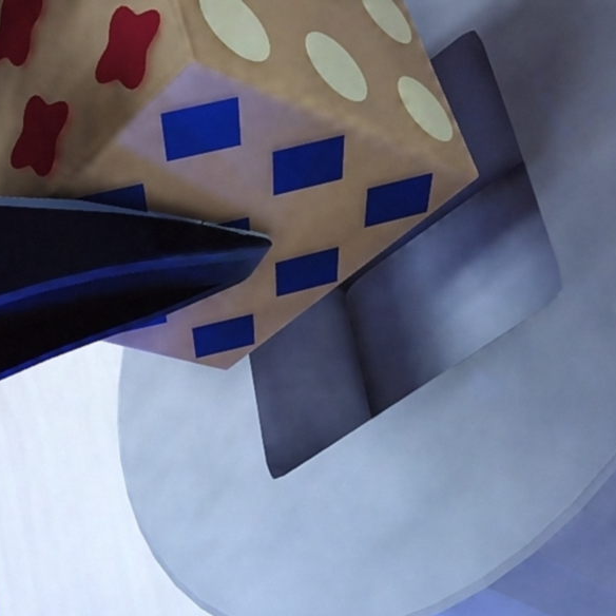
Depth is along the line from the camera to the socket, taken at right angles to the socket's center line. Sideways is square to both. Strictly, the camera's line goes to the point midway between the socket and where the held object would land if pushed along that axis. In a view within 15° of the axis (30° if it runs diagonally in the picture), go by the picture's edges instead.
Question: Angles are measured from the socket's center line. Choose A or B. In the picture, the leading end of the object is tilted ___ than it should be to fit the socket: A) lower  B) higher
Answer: B
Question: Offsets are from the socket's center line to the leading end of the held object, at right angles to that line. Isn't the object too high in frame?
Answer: Yes
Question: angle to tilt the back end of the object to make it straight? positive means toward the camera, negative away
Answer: -9°
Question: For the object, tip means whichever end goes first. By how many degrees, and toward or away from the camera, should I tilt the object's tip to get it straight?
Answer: 9 degrees, toward the camera.
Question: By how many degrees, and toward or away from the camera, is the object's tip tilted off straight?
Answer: 9 degrees, away from the camera.
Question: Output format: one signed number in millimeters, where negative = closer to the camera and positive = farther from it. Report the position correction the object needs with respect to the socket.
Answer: -12.9
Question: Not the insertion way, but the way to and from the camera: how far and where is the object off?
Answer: 12.9 mm too far from the camera
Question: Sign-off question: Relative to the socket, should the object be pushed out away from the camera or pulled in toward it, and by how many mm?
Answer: In toward the camera, 12.9 mm
